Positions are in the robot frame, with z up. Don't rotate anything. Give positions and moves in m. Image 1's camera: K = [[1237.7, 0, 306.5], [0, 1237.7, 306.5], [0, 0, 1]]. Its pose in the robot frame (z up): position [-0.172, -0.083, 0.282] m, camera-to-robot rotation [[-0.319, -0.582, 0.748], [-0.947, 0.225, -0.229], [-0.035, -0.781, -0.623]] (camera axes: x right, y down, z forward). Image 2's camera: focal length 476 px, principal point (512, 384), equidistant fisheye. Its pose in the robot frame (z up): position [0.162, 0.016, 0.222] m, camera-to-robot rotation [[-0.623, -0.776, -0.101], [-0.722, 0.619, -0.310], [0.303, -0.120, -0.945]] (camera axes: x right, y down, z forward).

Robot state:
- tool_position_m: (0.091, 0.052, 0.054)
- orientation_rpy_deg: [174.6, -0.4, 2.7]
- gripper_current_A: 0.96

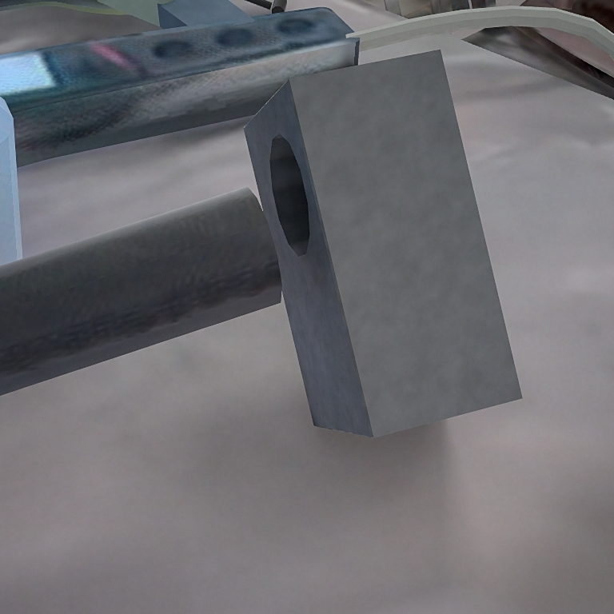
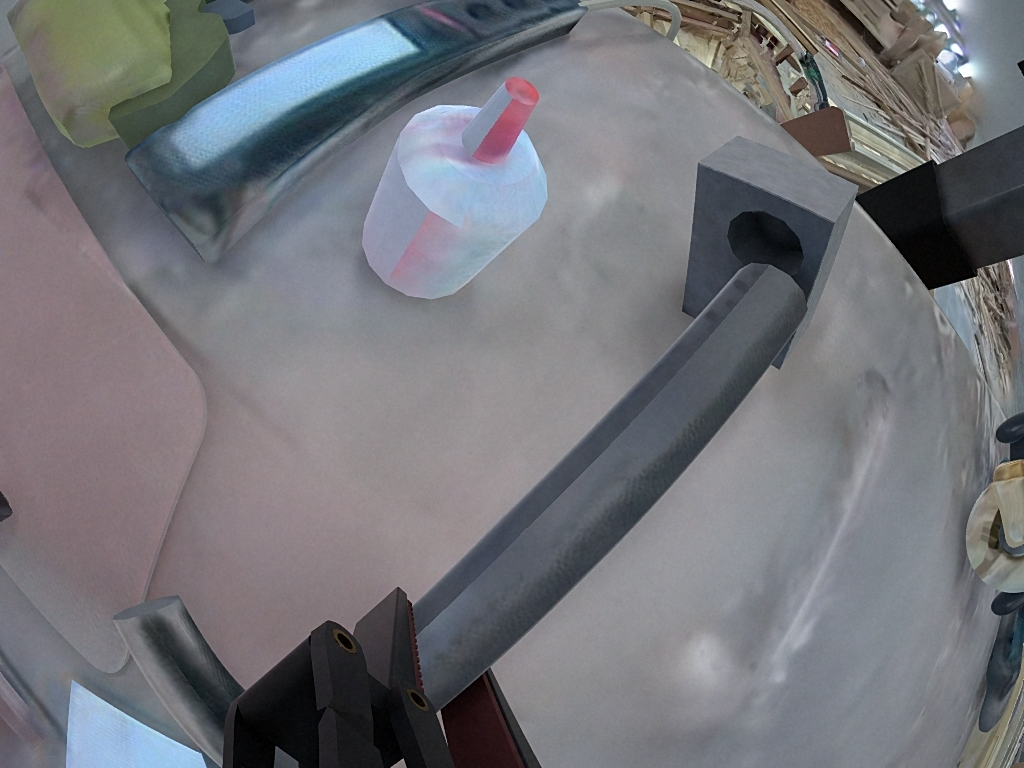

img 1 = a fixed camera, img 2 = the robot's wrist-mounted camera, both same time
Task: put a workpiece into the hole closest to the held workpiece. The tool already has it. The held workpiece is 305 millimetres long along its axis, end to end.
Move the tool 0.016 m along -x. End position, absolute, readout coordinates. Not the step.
(0.075, 0.052, 0.054)

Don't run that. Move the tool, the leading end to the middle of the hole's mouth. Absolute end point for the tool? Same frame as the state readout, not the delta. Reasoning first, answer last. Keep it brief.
Now at (0.091, 0.052, 0.054)
Move by (0.019, -0.014, 0.002)
x: 0.091 + 0.019 = 0.110
y: 0.052 - 0.014 = 0.038
z: 0.054 + 0.002 = 0.056
Final answer: (0.110, 0.038, 0.056)
